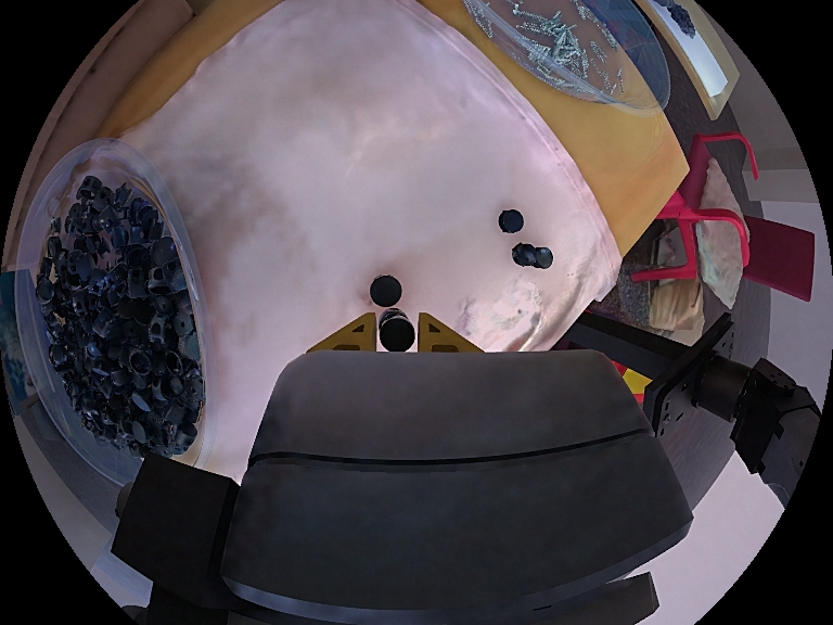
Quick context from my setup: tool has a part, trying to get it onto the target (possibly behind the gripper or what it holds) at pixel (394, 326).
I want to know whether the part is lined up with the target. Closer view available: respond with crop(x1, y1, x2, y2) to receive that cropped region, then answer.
crop(330, 280, 440, 390)
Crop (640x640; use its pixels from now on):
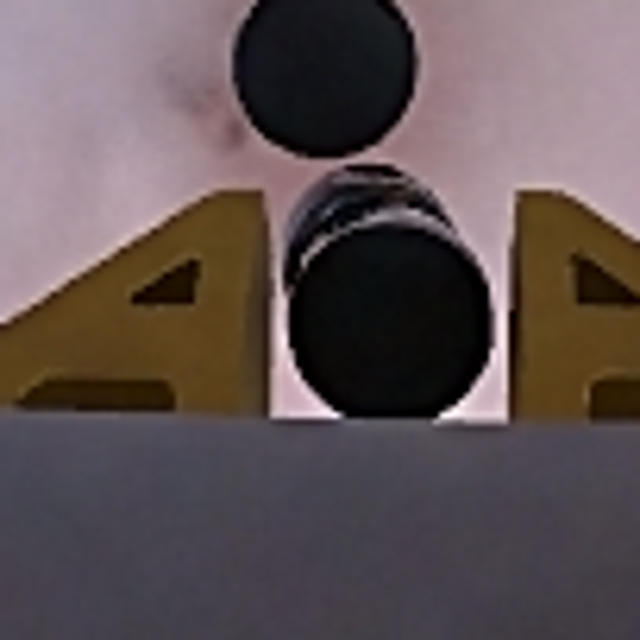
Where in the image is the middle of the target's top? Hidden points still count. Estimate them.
[375, 274]
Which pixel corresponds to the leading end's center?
[388, 302]
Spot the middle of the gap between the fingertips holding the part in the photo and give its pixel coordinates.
[390, 210]
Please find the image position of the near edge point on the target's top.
[343, 188]
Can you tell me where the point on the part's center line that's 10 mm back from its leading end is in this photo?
[391, 327]
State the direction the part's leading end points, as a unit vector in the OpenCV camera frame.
[-0.08, -0.13, 0.99]
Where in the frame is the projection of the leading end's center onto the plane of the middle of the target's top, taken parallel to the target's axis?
[379, 276]
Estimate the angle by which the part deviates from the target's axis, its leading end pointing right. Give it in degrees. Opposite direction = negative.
3
